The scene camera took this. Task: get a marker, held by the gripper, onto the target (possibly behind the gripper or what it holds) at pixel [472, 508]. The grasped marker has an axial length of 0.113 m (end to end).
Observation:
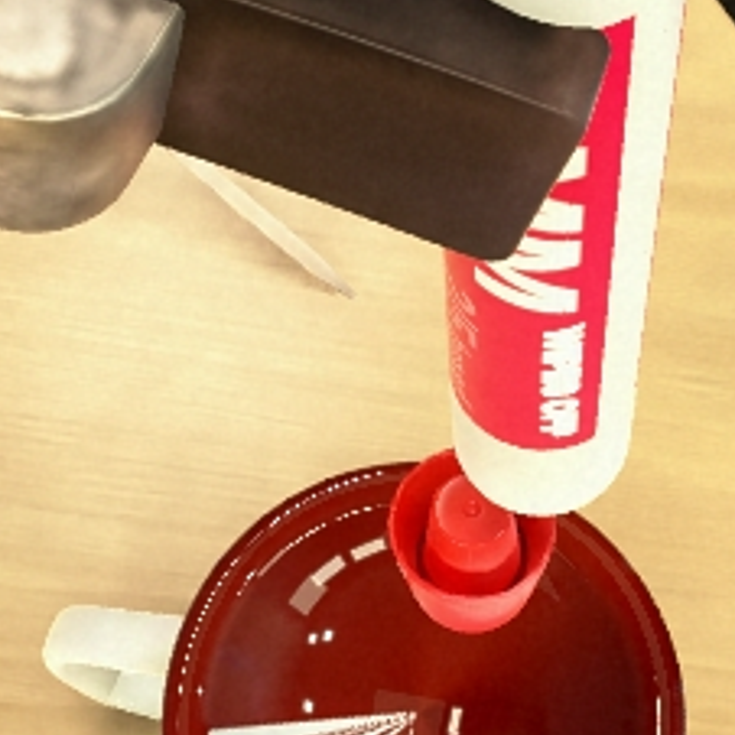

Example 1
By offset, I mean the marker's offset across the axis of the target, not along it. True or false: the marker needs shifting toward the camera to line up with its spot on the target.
True

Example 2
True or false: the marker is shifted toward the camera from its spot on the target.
False

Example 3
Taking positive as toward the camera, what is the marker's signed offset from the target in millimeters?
-4.7 mm

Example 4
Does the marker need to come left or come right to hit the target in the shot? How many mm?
Left, 6.6 mm

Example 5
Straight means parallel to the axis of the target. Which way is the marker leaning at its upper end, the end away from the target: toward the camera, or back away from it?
Back away from it

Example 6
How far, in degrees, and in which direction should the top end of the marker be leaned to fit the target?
2° to the right

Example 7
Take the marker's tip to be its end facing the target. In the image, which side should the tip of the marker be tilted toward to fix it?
Left

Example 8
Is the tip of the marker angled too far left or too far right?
Too far right
